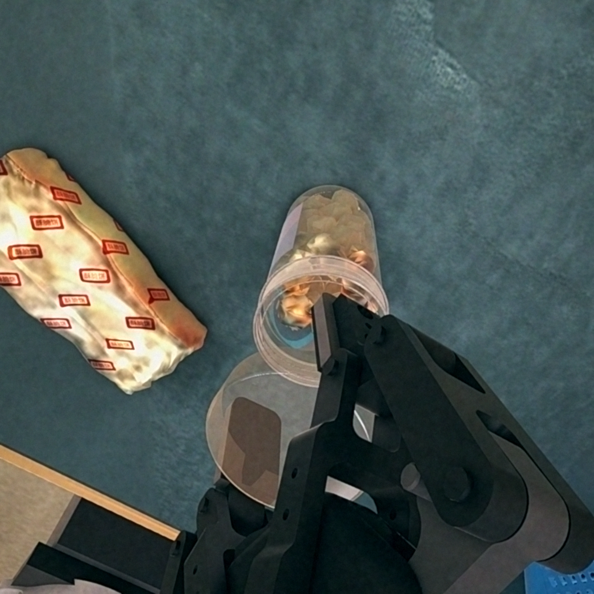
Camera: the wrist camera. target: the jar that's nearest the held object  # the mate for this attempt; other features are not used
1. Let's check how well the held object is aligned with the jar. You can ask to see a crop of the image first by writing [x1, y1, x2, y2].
[130, 190, 490, 550]
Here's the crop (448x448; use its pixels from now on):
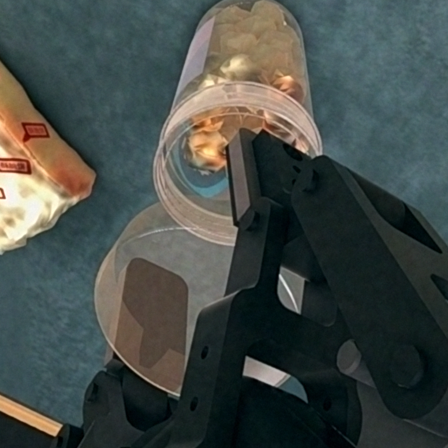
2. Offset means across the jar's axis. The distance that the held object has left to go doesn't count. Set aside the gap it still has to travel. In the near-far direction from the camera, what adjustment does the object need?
Move it nearer the camera.
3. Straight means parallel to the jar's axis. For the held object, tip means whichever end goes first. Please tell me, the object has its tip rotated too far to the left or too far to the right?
Too far to the right.
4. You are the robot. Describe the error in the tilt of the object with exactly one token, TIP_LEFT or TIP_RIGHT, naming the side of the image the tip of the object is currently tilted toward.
TIP_RIGHT
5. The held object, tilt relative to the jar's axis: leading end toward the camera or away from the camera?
Away
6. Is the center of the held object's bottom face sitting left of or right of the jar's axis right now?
Left
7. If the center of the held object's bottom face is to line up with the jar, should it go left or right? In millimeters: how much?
Right, 5 mm
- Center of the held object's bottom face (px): (209, 284)
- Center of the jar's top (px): (237, 180)
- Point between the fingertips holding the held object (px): (205, 222)
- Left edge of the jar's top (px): (152, 171)
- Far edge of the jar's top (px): (230, 246)
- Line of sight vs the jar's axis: 34°
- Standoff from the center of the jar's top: 41 mm
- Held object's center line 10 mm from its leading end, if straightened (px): (206, 312)
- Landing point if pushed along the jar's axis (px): (220, 196)
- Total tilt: 10°
